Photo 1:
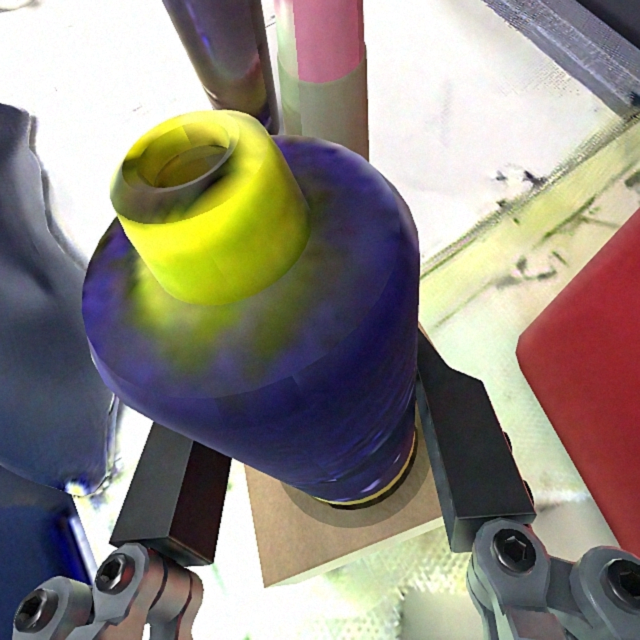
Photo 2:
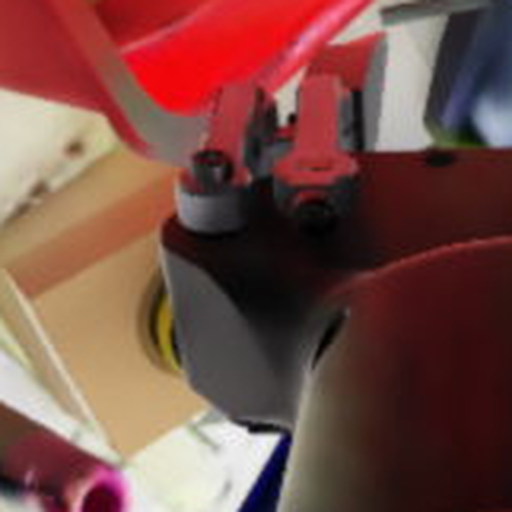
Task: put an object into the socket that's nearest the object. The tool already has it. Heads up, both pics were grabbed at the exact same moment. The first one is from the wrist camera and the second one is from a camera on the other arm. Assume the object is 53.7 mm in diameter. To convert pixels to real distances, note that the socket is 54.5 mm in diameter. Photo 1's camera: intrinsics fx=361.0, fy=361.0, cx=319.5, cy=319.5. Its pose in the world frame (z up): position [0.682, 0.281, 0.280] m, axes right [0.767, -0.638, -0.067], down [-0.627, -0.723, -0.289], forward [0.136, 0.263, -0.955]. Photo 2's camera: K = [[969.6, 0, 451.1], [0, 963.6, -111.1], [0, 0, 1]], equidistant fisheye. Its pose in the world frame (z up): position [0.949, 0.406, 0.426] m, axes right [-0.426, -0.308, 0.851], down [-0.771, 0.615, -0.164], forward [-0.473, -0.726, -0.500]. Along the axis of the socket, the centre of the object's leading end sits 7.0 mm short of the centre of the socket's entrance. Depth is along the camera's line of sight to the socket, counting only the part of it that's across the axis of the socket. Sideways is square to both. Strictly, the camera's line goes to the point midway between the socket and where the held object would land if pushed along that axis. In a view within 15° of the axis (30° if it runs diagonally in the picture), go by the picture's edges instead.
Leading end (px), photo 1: (343, 427)
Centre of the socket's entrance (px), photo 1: (348, 434)
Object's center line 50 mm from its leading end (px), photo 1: (319, 384)
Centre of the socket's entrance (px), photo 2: (206, 311)
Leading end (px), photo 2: (213, 319)
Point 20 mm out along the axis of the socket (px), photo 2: (231, 331)
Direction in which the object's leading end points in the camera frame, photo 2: [-0.73, 0.04, 0.68]
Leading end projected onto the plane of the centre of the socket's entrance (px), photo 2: (205, 312)
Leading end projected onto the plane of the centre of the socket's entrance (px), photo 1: (347, 432)
